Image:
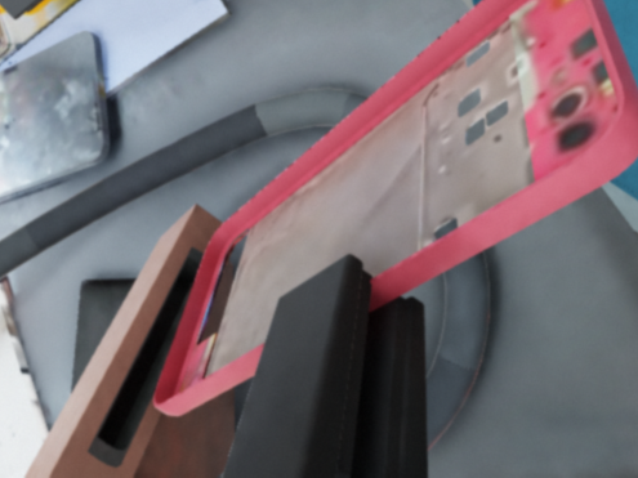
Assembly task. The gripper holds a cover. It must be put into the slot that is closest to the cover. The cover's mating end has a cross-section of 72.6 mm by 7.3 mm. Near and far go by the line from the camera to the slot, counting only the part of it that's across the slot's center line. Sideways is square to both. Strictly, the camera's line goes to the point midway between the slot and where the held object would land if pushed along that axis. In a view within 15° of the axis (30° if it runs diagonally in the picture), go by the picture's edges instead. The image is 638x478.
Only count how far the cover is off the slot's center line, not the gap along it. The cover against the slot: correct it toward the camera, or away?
toward the camera

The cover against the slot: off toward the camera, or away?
away

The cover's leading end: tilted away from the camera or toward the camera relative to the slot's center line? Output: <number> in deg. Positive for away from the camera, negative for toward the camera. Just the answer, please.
-1

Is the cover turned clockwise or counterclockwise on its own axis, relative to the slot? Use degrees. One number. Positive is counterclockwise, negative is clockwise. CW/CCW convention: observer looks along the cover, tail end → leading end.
5

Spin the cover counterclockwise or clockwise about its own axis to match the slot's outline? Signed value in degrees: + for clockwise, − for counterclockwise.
5
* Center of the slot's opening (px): [160, 343]
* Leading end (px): [191, 318]
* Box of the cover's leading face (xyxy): [150, 241, 223, 411]
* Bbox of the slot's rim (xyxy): [96, 256, 208, 453]
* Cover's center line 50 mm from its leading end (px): [280, 253]
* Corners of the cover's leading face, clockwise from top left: [208, 241], [223, 251], [170, 411], [150, 401]
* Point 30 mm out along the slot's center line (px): [203, 311]
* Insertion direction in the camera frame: [-0.57, 0.51, 0.65]
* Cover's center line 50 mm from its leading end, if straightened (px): [278, 255]
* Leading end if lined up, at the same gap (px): [183, 326]
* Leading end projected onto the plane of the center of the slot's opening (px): [168, 335]
